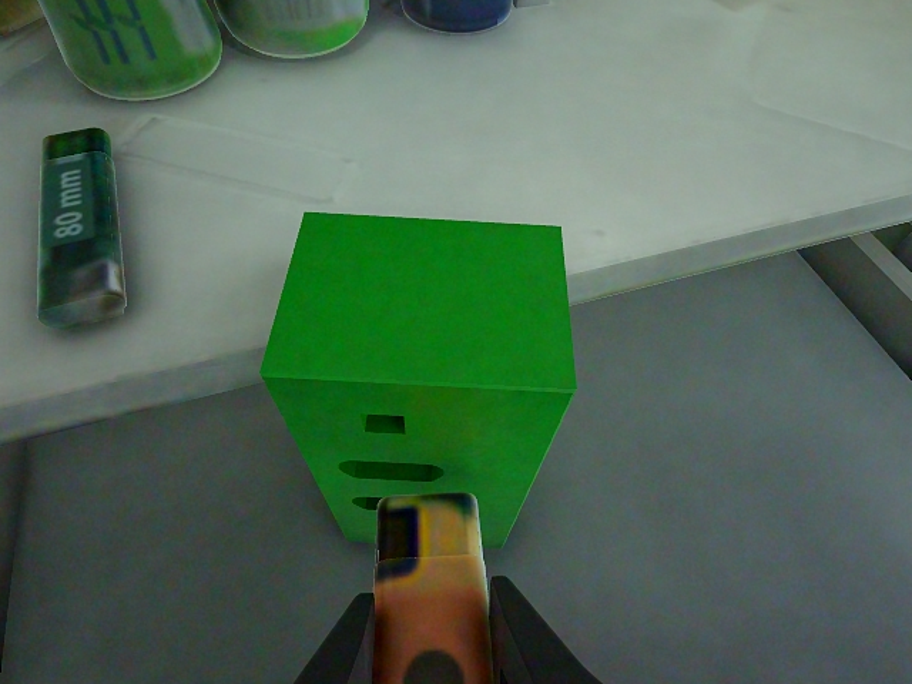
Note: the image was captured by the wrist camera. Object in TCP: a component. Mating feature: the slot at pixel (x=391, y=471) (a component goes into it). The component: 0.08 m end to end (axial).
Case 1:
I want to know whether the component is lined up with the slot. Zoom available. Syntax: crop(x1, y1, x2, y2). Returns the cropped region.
crop(310, 374, 620, 684)
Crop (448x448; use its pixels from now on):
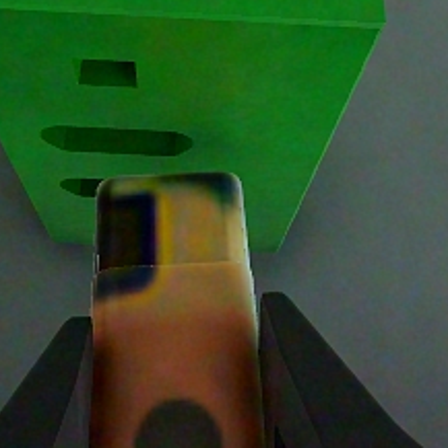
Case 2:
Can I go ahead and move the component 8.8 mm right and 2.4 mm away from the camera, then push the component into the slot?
No. That move goes the wrong way. Swing the component's tail end 5.0° left and 10.6° away from the camera, pivoting on its leading end. Shift the component 8.8 mm left and 2.4 mm away from the camera. Then slide it straight in.
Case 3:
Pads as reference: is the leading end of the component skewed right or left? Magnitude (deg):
1.7° left
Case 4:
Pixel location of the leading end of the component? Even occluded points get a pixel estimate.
(169, 185)
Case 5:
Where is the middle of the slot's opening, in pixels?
(117, 141)
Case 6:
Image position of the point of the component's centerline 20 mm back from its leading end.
(173, 318)
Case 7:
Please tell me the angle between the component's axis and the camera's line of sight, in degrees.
62.6
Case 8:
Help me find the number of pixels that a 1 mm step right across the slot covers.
6.2
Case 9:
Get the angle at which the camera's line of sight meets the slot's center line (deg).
70.2
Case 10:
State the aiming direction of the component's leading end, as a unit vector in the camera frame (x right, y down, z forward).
[-0.07, -0.72, 0.69]
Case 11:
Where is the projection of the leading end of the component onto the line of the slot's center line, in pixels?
(112, 185)
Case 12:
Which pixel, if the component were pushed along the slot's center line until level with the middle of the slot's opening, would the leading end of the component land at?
(172, 140)
